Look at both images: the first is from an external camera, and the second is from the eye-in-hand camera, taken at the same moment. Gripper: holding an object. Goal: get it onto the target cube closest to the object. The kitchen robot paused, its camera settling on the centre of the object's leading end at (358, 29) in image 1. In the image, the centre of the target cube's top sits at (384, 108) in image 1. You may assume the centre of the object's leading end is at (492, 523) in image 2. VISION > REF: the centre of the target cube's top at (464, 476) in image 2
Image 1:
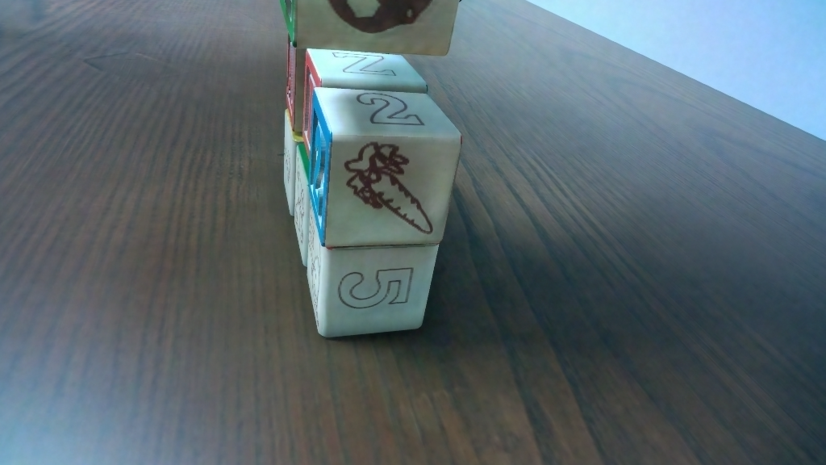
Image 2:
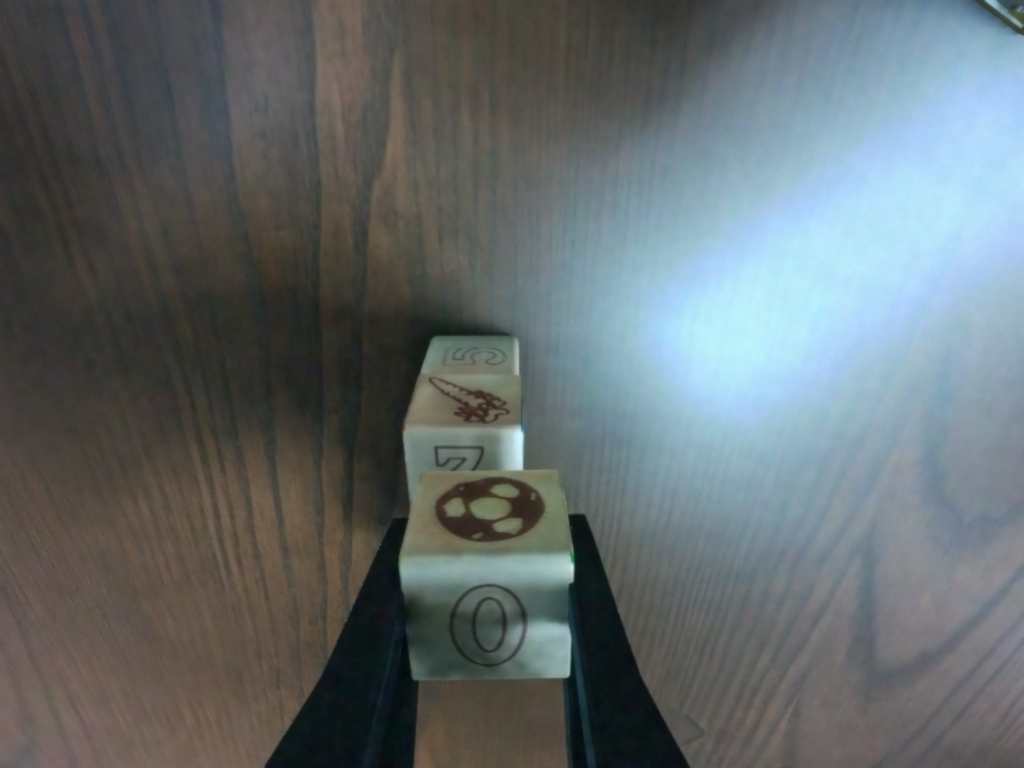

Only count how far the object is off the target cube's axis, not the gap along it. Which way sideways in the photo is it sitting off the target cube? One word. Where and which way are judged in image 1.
left
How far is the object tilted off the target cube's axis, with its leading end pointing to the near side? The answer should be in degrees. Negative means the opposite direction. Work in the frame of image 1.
-5
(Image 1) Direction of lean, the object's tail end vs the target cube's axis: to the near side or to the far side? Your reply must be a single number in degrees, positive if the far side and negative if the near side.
-5
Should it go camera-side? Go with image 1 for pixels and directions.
No.
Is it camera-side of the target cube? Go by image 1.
Yes.
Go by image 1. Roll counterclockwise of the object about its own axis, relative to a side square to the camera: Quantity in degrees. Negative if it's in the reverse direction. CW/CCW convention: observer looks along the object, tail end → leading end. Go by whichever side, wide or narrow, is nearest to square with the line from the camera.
13
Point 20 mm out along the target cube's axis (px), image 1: (395, 18)
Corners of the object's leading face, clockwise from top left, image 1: (279, 2), (408, 12), (447, 60), (293, 51)
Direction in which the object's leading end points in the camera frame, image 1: [-0.16, 0.78, 0.61]
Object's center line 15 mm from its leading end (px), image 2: (490, 568)
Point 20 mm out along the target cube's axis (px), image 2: (457, 531)
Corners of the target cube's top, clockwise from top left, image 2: (400, 428), (524, 429), (522, 520), (410, 519)
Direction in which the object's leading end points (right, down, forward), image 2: [-0.01, -0.40, 0.92]
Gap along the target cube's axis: 17.1 mm
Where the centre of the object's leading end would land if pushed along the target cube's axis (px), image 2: (494, 476)
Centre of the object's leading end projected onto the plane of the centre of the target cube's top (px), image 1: (351, 107)
